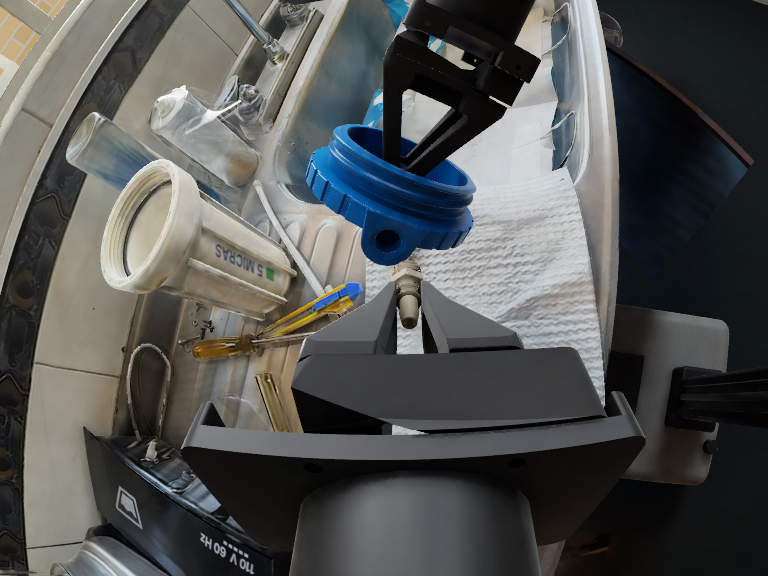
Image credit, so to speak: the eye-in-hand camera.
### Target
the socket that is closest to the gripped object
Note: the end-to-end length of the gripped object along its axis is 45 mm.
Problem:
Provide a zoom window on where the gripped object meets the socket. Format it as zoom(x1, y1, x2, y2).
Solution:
zoom(310, 230, 470, 390)
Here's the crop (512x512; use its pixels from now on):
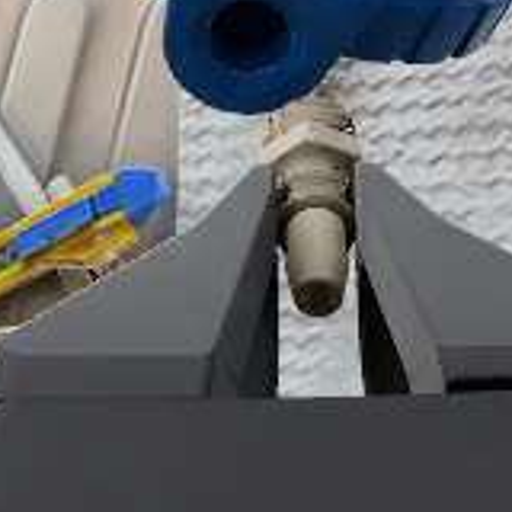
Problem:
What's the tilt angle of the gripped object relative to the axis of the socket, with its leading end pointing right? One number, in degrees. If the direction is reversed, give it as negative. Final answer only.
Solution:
+1
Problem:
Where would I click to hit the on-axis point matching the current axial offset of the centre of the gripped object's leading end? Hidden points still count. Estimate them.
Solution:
(250, 101)
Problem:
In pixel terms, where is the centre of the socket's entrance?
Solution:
(249, 43)
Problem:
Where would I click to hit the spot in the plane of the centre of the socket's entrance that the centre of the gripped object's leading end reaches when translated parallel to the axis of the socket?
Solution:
(306, 75)
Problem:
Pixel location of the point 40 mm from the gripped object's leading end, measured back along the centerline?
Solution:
(317, 278)
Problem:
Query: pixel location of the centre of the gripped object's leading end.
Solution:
(311, 135)
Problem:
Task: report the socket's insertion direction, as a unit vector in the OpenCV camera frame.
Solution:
[0.00, -0.58, 0.81]
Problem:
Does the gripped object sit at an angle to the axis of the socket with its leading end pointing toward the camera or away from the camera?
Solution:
Away
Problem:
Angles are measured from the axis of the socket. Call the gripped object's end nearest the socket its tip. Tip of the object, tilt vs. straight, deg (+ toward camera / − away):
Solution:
-8°
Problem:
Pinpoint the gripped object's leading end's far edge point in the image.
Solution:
(313, 174)
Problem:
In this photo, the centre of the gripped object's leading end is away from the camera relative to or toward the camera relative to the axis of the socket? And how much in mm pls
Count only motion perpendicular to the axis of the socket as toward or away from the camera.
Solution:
Away, 6.6 mm
